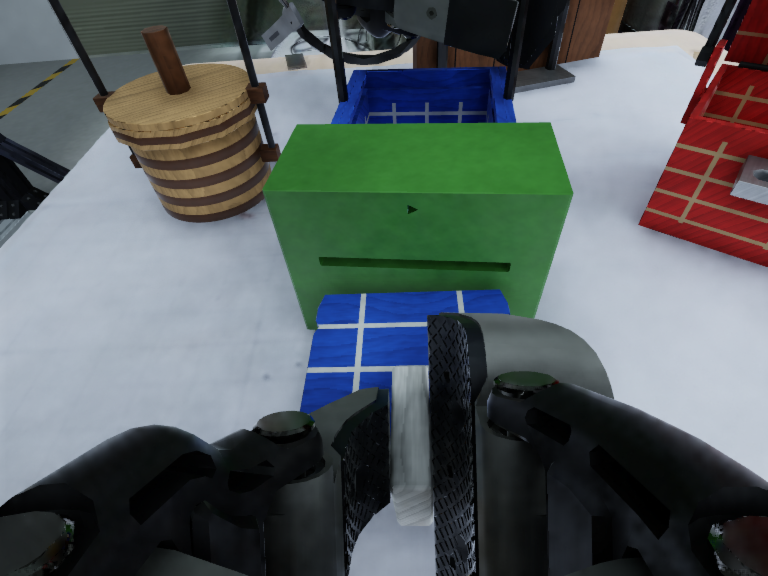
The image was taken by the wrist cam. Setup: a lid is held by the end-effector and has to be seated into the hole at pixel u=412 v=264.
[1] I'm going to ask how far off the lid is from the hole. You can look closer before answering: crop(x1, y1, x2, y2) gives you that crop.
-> crop(150, 116, 610, 576)
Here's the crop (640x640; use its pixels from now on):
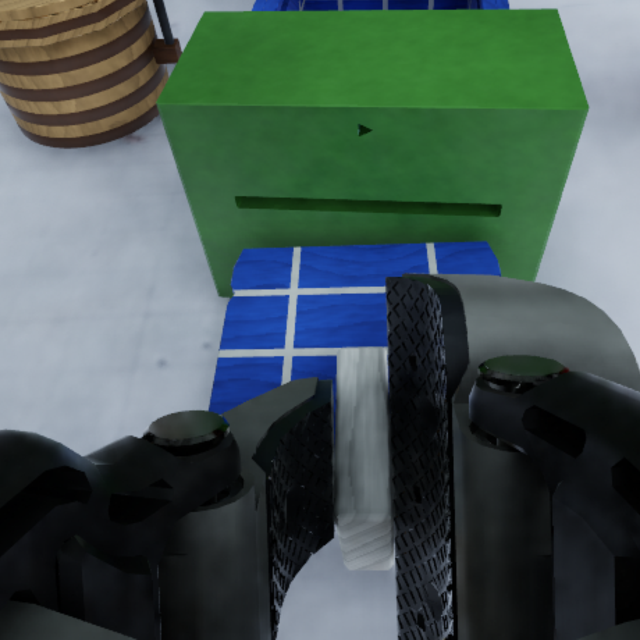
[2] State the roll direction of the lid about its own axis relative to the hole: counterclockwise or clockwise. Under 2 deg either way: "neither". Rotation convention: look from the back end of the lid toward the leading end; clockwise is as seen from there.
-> neither
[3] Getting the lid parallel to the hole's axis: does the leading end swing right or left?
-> right
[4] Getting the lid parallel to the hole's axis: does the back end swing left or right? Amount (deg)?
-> 5 deg left
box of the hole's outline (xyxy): [234, 195, 502, 217]
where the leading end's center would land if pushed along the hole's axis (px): (364, 235)
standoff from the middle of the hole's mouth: 0.50 cm
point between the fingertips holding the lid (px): (362, 414)
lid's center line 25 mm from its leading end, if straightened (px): (356, 324)
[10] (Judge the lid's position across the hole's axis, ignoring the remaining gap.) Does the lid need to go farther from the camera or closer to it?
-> Closer to the camera, by 11.4 mm.
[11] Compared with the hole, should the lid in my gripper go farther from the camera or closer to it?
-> It should go closer to the camera.
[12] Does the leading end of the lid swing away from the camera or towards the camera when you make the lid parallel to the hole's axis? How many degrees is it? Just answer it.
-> 0 deg
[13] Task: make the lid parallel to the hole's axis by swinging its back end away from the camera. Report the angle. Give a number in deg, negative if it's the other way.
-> 0
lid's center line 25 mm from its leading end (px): (364, 324)
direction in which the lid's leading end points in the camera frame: [0.03, -0.73, 0.68]
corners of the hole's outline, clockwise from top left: (234, 195), (502, 204), (499, 217), (237, 208)
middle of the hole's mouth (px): (364, 206)
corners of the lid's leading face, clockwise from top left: (241, 247), (488, 240), (486, 249), (244, 257)
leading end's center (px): (363, 248)
